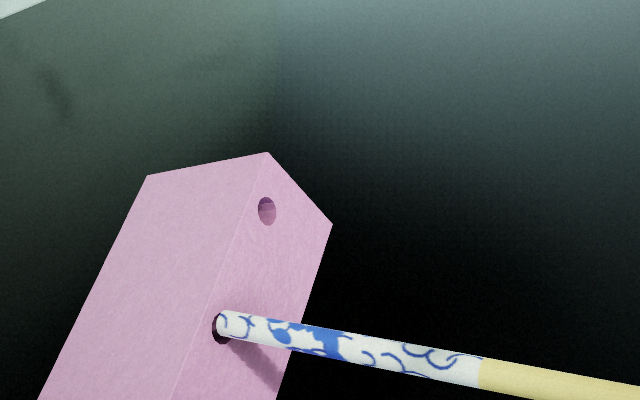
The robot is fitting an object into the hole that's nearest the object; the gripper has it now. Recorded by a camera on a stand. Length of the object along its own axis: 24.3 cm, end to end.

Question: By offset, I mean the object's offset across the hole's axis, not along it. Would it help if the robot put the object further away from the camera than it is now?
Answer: Yes
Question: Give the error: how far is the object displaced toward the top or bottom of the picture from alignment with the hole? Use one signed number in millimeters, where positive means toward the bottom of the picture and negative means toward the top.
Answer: -2 mm
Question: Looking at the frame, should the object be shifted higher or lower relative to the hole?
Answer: Lower
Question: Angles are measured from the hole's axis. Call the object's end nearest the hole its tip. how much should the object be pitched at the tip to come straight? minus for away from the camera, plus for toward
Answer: -6°
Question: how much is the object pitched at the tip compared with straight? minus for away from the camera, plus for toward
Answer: +6°
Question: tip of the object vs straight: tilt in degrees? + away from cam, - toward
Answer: -6°
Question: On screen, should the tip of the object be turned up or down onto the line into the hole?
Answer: down
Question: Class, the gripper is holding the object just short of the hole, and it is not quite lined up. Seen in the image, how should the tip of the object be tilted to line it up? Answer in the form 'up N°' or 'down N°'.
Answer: down 11°
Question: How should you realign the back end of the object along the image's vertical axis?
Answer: Tilt it up
